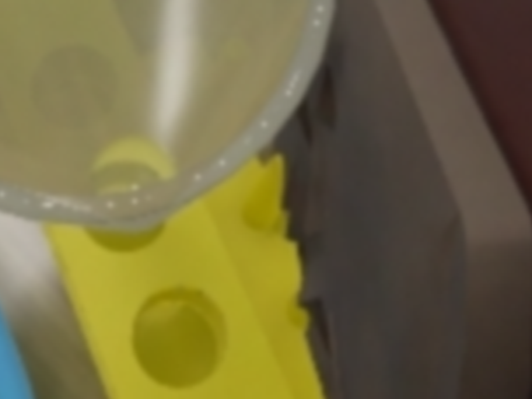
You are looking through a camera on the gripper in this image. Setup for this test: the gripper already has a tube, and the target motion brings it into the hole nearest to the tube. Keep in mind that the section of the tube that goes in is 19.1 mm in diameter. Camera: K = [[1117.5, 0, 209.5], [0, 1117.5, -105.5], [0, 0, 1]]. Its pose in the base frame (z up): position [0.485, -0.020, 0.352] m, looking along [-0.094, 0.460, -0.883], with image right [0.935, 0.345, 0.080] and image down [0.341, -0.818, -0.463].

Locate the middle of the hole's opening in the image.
[124, 205]
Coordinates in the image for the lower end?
[134, 183]
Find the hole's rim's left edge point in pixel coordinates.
[78, 204]
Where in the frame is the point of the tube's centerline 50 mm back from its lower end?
[131, 170]
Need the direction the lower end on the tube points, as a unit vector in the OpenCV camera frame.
[-0.05, 0.29, 0.96]
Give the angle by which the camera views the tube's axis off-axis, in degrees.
2°
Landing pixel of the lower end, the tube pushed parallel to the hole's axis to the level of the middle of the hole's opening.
[131, 216]
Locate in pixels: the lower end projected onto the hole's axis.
[126, 171]
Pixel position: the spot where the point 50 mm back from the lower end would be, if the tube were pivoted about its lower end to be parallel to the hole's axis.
[140, 114]
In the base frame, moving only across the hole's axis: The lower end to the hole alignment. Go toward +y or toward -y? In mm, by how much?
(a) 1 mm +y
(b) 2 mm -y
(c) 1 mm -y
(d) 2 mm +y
d
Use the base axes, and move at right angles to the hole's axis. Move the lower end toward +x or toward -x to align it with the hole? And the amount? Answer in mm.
-x, 3 mm
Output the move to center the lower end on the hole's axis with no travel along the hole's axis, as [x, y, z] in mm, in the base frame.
[-2.5, 1.8, 0.0]
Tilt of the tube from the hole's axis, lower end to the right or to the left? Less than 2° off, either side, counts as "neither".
neither
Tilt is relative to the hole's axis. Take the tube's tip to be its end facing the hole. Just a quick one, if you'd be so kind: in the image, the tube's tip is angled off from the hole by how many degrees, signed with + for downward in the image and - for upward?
-11°
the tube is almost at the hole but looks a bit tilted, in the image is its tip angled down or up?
its tip is angled up.
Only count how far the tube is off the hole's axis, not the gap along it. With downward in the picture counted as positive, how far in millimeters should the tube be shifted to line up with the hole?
-3 mm
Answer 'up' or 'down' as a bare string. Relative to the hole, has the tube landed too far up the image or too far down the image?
down
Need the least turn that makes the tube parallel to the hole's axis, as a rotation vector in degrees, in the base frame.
[-11, -2, 0]
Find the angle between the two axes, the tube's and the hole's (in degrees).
11°
